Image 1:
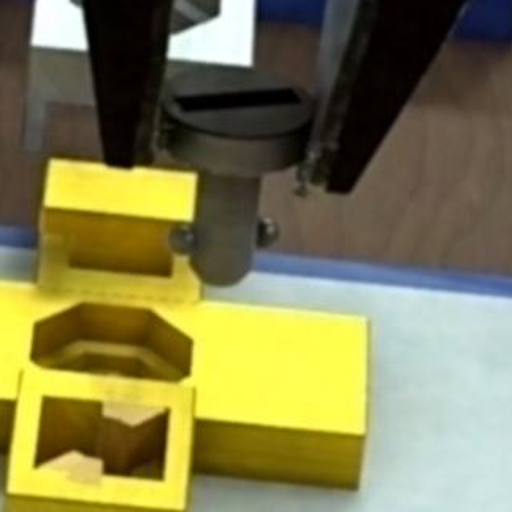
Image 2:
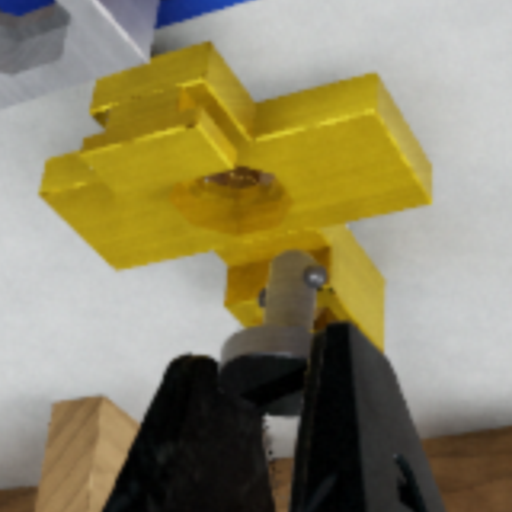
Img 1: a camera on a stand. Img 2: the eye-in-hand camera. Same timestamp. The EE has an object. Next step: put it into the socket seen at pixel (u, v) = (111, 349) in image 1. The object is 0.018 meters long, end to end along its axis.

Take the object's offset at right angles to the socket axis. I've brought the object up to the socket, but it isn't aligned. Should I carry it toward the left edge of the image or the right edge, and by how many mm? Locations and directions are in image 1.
The left edge, 9 mm
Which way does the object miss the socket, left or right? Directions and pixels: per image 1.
right
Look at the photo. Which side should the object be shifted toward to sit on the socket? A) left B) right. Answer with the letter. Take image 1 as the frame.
A
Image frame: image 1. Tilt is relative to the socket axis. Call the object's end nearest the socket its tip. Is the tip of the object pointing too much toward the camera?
Yes
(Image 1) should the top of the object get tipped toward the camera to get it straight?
yes
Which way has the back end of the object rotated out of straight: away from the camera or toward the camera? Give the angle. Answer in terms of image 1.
Away from the camera, 4°
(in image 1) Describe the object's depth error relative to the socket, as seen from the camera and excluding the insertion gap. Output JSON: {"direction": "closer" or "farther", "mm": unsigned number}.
{"direction": "closer", "mm": 1}
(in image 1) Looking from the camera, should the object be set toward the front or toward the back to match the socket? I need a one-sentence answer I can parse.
It should be set toward the back.
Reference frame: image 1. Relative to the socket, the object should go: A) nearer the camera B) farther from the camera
B
